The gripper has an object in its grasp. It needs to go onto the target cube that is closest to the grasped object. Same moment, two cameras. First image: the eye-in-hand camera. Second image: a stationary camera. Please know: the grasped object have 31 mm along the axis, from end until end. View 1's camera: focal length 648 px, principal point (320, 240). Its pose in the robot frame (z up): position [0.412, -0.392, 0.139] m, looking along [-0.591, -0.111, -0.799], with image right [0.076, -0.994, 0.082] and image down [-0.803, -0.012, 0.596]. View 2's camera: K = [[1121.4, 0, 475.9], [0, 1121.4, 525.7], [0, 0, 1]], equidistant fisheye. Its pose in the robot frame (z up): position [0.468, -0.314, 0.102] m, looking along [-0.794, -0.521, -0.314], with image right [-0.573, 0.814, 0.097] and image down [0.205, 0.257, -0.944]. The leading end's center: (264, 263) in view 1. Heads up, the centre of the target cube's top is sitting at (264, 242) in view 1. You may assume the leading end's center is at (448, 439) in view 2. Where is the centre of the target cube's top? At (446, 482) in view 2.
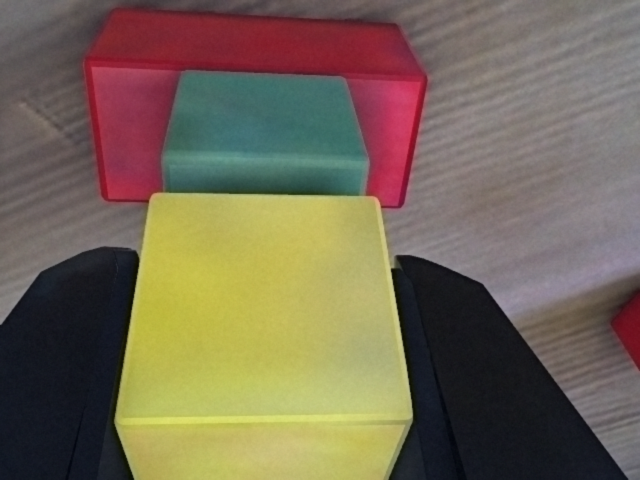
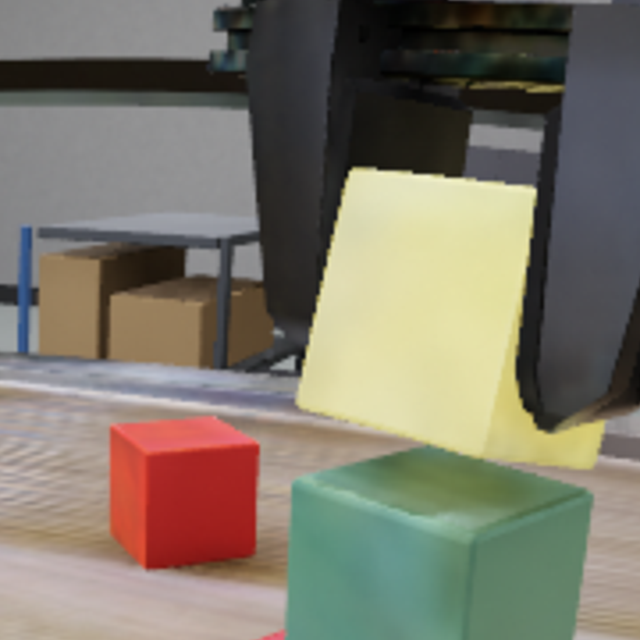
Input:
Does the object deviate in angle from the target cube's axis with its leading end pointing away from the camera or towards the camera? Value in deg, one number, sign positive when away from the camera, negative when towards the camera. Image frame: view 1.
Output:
-13
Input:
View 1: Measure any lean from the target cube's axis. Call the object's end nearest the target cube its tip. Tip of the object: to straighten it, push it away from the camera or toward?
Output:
Away
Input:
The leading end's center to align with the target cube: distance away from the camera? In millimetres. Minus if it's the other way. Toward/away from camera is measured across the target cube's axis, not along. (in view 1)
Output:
1
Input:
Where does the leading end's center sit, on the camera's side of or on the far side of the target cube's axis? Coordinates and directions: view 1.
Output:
Camera's side
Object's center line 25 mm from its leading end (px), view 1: (265, 431)
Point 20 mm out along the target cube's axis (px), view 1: (267, 338)
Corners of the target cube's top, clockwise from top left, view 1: (158, 153), (372, 159), (350, 314), (171, 314)
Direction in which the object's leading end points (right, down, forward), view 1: [-0.06, -0.76, 0.65]
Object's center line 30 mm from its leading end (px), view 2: (501, 211)
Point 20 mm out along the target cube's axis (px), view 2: (461, 329)
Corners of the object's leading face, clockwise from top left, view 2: (292, 406), (423, 424), (596, 471), (481, 459)
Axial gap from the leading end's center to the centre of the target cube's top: 6 mm
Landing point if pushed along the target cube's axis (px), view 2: (444, 483)
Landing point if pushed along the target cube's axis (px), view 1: (264, 239)
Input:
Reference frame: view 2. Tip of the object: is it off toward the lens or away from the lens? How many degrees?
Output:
Toward the lens, 10°
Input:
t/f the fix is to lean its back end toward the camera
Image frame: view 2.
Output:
true
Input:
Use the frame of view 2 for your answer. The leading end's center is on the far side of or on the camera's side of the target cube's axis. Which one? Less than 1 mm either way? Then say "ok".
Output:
ok
